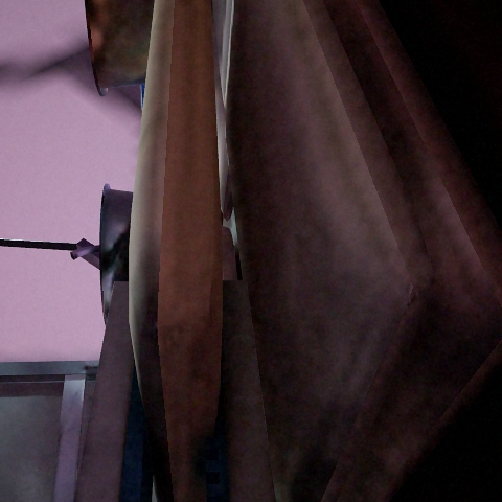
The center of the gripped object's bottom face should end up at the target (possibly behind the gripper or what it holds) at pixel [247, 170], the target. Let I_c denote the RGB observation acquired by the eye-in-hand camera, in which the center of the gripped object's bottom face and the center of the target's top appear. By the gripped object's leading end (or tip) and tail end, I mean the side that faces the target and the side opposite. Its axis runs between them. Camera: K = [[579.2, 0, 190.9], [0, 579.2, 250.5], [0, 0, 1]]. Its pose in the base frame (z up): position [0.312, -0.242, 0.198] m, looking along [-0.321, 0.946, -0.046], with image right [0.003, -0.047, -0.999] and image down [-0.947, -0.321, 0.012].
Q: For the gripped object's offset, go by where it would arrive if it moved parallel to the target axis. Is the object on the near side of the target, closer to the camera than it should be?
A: No

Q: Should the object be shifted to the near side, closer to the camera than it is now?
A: Yes

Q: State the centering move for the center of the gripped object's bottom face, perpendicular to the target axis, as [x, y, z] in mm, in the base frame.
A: [1.4, -3.4, 0.0]

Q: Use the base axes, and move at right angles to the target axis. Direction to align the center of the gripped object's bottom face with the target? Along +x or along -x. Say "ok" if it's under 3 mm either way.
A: ok

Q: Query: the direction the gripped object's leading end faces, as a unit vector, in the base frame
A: [0.02, -0.06, -1.00]

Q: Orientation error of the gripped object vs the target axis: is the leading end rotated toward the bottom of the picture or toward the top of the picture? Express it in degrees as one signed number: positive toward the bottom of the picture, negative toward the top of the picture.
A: 0

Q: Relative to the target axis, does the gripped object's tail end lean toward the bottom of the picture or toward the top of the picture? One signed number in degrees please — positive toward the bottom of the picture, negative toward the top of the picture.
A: 0

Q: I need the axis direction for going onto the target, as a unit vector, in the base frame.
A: [0.00, 0.00, -1.00]

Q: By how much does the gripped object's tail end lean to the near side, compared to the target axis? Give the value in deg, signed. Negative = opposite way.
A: -3

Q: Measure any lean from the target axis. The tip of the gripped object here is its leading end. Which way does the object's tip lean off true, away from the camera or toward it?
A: Toward
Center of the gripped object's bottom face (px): [212, 172]
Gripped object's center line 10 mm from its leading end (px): [177, 173]
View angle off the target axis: 82°
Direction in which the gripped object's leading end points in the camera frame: [1.00, -0.01, -0.01]
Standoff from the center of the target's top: 9.6 mm
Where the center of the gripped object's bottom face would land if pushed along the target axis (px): [246, 172]
